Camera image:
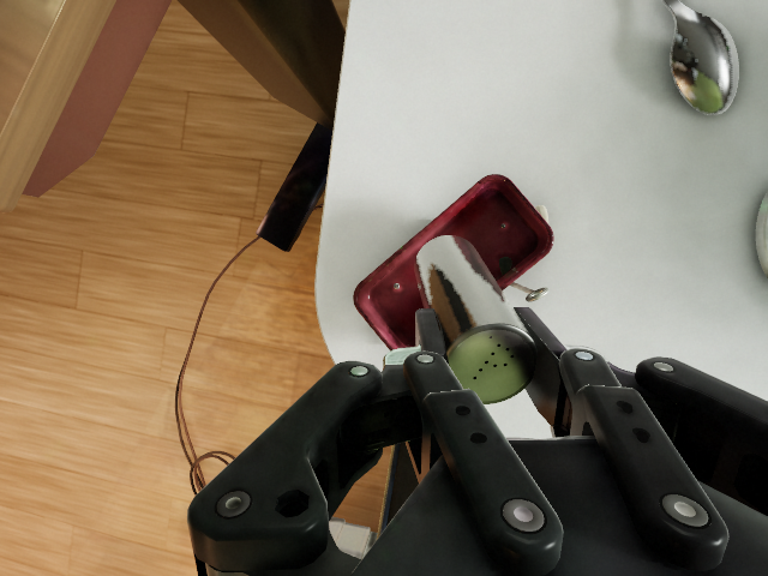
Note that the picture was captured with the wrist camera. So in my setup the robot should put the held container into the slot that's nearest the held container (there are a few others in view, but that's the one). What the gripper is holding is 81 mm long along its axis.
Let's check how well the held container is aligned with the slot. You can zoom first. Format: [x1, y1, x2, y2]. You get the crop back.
[250, 100, 580, 430]
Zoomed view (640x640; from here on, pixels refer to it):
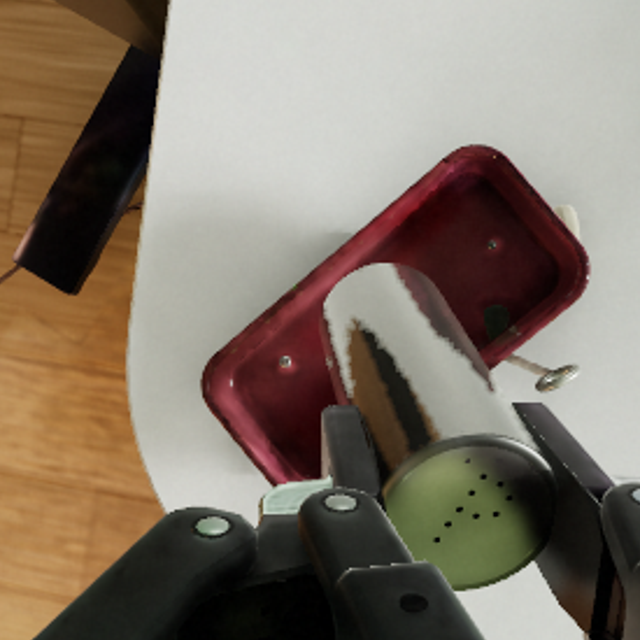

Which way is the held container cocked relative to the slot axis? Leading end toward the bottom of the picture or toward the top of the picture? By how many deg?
up, 23.7°

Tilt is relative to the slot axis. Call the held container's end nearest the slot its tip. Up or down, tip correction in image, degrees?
Down 23.7°

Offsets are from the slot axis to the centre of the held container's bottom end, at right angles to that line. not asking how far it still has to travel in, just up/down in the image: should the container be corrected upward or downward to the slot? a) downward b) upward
a

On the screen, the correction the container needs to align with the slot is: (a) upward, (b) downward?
(b) downward

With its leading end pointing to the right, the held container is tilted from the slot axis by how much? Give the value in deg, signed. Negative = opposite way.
-10.9

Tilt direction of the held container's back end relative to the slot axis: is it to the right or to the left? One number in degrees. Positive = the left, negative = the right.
-10.9

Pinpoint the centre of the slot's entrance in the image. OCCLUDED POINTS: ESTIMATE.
[388, 329]

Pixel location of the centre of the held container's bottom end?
[382, 322]

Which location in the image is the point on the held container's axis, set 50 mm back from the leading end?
[425, 422]

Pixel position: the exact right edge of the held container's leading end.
[445, 317]

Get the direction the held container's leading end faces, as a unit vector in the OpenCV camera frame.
[-0.05, -0.44, 0.90]

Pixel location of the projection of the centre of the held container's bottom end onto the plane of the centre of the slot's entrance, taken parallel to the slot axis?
[382, 322]
